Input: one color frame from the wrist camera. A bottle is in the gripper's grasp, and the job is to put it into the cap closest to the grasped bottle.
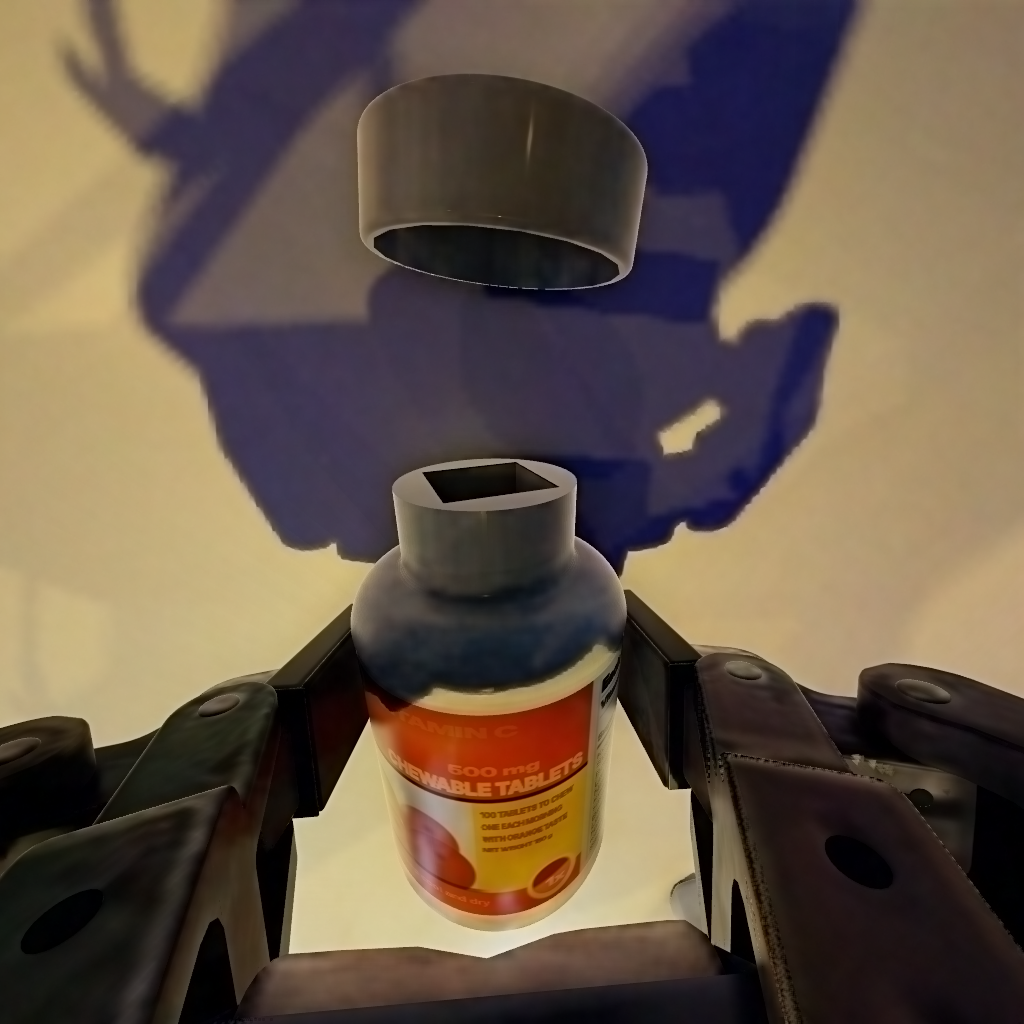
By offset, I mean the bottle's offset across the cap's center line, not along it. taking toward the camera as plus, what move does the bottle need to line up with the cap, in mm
+2.2 mm

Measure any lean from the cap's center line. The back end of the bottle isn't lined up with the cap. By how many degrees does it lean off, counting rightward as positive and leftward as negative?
+6°

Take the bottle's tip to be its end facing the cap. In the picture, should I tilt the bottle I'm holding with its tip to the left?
No
